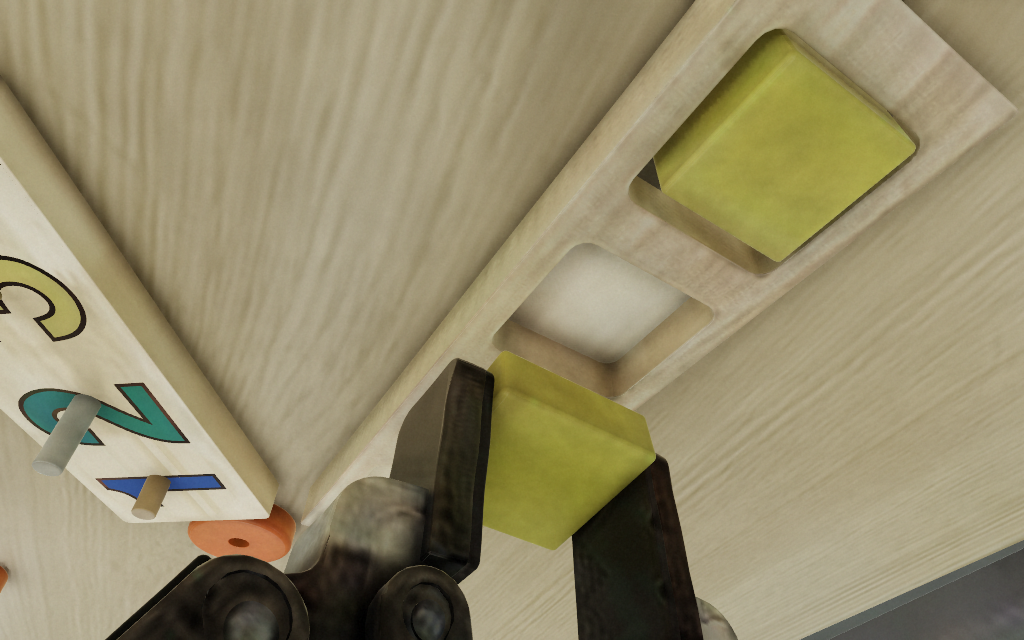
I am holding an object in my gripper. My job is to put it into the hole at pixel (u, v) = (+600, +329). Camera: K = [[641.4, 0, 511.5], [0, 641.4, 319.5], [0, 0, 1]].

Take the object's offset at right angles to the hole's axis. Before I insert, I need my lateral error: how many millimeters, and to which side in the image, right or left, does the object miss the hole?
15.8 mm, left
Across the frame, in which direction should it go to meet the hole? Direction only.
right
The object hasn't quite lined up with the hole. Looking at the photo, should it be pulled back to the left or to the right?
It should be pulled back to the right.
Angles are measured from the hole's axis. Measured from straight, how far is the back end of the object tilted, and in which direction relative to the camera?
8°, toward the camera
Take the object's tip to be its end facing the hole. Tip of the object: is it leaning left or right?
Left.
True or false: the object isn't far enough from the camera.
True
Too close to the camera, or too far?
Too close.
